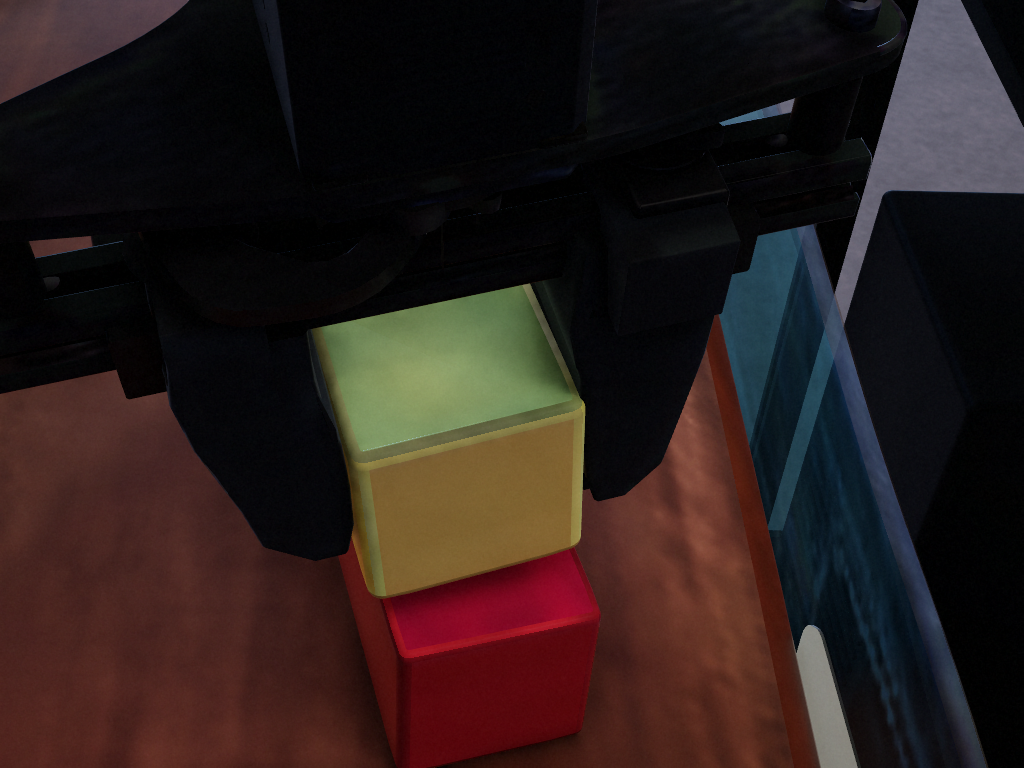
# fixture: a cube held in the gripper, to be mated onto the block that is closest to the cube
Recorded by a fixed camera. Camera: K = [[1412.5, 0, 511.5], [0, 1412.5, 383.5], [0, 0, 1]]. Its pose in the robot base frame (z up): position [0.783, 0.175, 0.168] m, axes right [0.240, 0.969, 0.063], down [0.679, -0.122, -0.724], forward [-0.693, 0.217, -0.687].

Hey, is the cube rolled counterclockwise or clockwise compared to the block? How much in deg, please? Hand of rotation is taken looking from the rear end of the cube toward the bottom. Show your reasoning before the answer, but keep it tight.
Across its bottom, its midline runs from (346, 523) to (551, 470)
Matched to the block, that would run from (346, 522) to (552, 471)
So it's rolled about 1° counterclockwise
So: counterclockwise, 1 degree

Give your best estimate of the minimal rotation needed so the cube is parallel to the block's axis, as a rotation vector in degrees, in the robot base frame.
[-5, -3, 0]

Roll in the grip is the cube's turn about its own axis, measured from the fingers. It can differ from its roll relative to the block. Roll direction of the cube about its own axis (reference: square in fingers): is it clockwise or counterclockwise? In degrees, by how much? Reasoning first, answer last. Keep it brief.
Across its bottom, its midline runs from (346, 523) to (551, 470)
Square in the fingers, that would run from (346, 521) to (552, 472)
So it's rolled about 1° counterclockwise
So: counterclockwise, 1 degree

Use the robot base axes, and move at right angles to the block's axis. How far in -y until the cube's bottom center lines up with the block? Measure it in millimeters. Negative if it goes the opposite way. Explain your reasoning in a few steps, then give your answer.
Move right ≈ -0.8 mm, along [0.24, 0.97, 0.00]
Move away from the camera ≈ 10.7 mm, along [-0.97, 0.24, 0.00]
y: -0.8 × 0.97 + 10.7 × 0.24 = 1.8 mm
So: -1.8

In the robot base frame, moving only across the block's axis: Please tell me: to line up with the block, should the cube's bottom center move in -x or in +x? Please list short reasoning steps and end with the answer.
Move right ≈ -0.8 mm, along [0.24, 0.97, 0.00]
Move away from the camera ≈ 10.7 mm, along [-0.97, 0.24, 0.00]
x: -0.8 × 0.24 + 10.7 × -0.97 = -10.6 mm
So: -x

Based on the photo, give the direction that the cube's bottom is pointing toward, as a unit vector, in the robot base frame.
[-0.05, 0.09, -0.99]

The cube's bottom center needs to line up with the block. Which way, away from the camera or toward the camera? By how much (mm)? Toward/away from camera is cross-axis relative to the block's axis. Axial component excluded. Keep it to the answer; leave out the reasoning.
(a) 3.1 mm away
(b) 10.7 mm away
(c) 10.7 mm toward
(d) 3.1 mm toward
b

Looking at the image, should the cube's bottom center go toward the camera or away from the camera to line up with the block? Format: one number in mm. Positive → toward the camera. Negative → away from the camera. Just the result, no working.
-10.7

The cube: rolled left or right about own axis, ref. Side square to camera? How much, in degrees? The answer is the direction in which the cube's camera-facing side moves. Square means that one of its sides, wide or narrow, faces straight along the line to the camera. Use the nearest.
right, 12 degrees

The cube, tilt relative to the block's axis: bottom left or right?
right

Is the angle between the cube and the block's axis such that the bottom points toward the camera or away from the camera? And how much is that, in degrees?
away, 4 degrees

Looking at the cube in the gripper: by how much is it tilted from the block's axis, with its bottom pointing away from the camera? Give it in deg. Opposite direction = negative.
4

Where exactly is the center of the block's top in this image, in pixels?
(445, 473)

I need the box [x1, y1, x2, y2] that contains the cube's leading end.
[323, 397, 586, 608]

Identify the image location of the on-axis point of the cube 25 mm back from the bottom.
(441, 374)

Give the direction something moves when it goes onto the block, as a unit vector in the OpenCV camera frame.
[-0.06, 0.72, 0.69]

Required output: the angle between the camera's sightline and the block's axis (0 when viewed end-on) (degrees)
43 degrees

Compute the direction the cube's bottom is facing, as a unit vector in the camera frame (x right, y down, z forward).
[0.02, 0.68, 0.74]

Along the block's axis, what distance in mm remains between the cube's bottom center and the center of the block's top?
6.9 mm

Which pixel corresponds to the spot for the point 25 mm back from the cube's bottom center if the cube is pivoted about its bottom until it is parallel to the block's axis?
(457, 365)

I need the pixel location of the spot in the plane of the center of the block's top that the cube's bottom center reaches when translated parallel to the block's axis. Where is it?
(448, 528)
